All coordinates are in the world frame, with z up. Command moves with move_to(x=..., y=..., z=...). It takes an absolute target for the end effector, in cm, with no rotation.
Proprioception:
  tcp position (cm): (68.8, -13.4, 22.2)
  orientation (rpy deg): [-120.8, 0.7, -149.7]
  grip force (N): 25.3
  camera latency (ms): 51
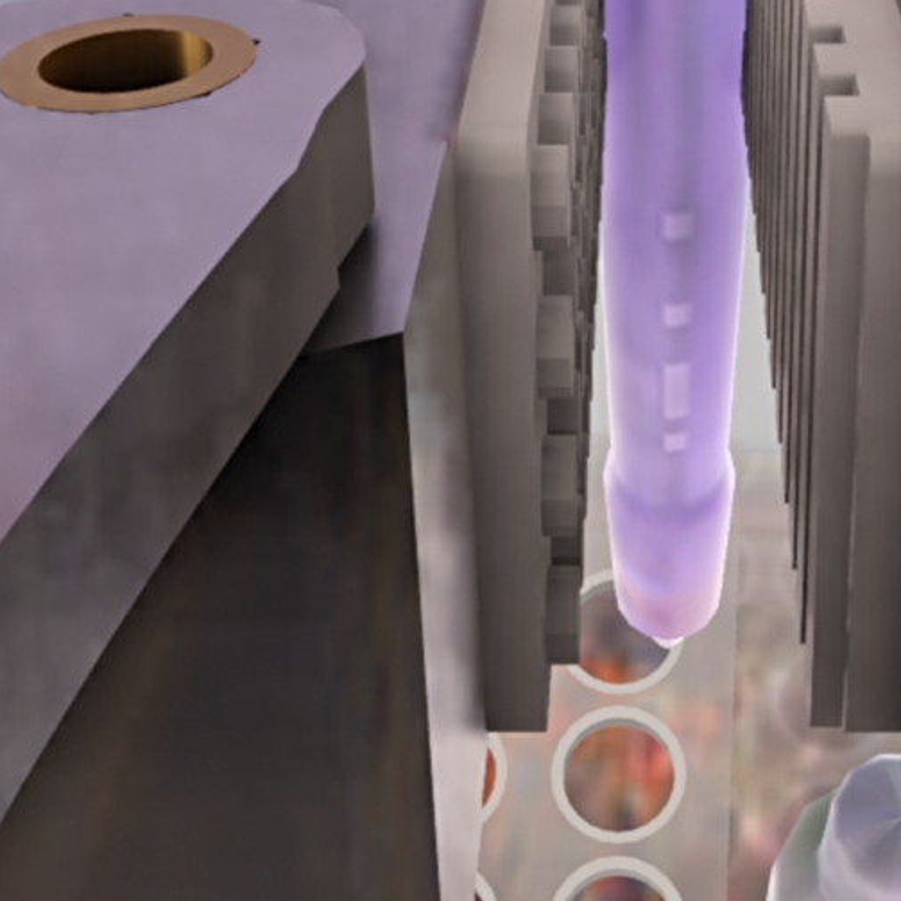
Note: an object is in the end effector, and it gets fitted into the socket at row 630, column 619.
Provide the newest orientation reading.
[-120.8, 0.7, -149.7]
